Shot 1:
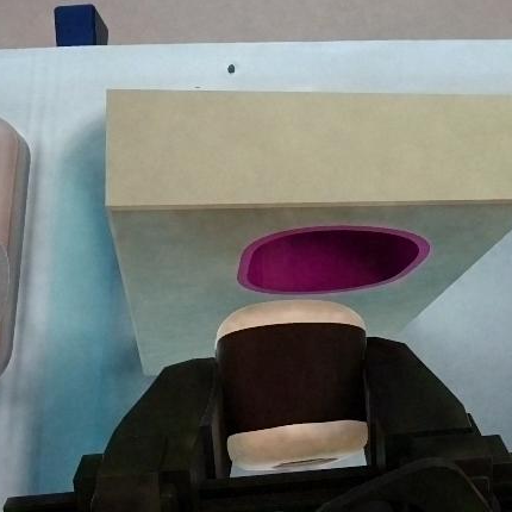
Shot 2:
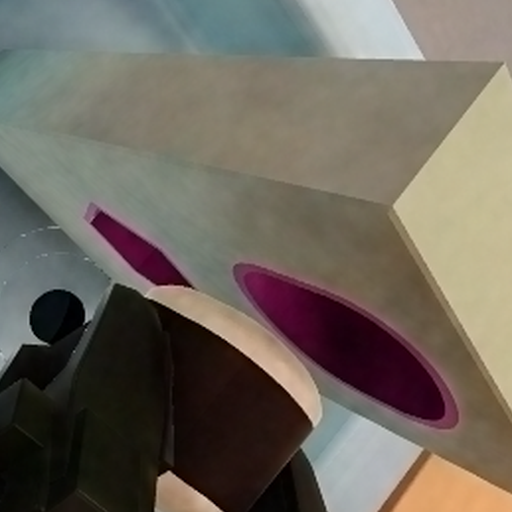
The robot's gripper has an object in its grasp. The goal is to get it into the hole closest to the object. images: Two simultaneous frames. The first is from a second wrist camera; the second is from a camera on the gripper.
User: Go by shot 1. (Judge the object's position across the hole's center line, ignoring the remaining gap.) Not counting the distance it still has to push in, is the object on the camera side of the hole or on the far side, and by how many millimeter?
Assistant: On the far side, 9.3 mm.
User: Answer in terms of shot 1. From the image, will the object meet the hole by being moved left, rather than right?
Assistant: No
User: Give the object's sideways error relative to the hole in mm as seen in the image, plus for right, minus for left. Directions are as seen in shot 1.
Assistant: -11.2 mm
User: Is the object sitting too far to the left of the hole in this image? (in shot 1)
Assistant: Yes
